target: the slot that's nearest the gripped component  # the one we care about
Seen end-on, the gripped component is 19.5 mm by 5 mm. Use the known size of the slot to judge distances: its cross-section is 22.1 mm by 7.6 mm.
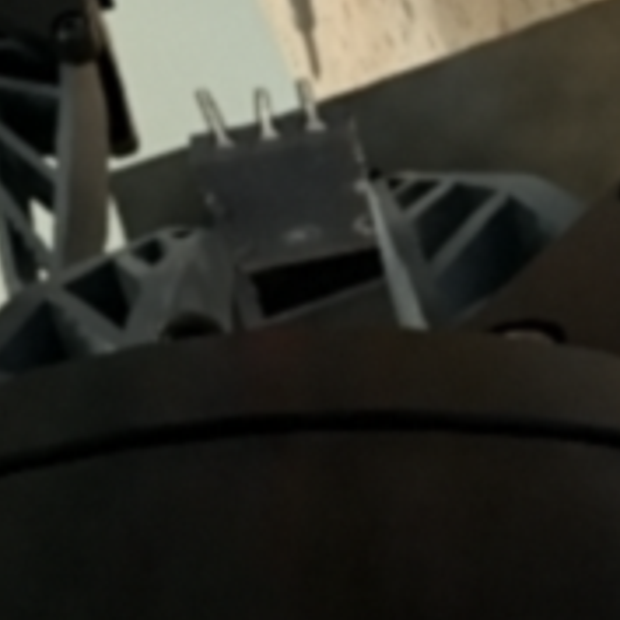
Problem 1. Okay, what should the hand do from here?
Tilt the gripped component's tail end 3 deg right and 5 deg to the near side, pivoting on its leading end. Roll it 12 deg counterclockwise, as seen from its tail end. Shift the gripped component 1.9 mm right. Then slide it straight in.
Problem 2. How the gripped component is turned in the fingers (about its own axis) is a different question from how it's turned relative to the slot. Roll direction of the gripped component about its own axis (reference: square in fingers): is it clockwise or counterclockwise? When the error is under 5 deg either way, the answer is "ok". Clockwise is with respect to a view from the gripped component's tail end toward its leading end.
ok
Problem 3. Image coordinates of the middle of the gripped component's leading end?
(309, 244)
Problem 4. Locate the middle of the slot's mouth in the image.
(329, 270)
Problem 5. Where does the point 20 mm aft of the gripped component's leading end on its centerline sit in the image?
(278, 160)
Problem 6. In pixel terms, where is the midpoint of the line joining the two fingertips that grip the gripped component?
(284, 157)
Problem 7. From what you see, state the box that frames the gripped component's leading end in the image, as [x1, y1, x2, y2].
[237, 215, 383, 273]
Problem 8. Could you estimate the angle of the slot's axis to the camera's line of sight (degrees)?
26
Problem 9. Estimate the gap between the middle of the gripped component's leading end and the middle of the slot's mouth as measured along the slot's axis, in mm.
9.2
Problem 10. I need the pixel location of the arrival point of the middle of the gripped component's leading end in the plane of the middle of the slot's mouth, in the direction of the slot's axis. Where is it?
(316, 273)
